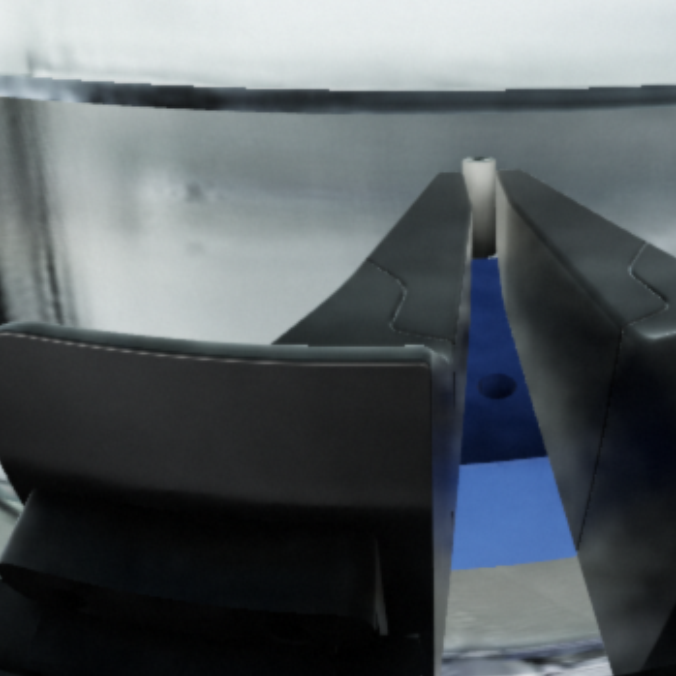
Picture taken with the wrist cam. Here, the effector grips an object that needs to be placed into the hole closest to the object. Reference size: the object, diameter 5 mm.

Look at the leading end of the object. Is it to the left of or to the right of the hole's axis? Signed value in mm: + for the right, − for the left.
-3
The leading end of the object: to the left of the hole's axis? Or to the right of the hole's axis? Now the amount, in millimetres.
Left, 3 mm
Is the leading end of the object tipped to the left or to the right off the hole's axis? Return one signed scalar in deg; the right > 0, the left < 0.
0
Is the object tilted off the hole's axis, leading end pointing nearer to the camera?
Yes
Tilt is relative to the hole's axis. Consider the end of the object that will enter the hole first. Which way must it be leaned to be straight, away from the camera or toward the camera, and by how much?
Away from the camera, 15°
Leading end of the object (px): (480, 253)
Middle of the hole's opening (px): (496, 386)
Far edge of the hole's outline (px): (496, 373)
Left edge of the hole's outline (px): (476, 386)
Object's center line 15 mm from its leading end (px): (478, 159)
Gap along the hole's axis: 29 mm
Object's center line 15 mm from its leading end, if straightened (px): (479, 167)
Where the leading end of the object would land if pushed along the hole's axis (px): (480, 388)
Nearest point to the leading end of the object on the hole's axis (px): (498, 251)
